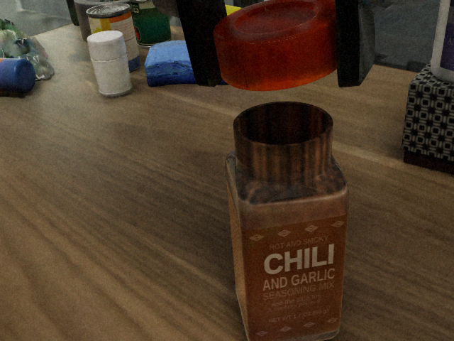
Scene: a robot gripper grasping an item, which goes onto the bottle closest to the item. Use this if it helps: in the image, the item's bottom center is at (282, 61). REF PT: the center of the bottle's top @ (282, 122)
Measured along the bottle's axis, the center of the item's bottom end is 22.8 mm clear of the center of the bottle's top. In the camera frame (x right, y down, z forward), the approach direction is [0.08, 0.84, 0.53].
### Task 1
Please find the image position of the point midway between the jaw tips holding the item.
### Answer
(283, 84)
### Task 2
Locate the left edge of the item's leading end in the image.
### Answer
(221, 71)
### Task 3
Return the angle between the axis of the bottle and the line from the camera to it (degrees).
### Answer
63
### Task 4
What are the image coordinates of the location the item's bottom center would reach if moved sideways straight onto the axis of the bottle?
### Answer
(281, 63)
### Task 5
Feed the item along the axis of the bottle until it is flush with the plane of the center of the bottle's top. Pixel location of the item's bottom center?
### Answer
(283, 119)
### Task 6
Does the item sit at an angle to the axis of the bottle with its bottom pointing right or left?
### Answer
Right
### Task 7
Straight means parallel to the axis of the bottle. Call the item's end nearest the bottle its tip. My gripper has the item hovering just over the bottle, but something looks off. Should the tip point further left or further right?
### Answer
Further left.
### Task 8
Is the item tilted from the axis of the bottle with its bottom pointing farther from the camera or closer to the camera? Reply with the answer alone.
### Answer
Farther
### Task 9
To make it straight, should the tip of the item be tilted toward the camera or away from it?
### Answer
The tip should be tilted 3° toward the camera.
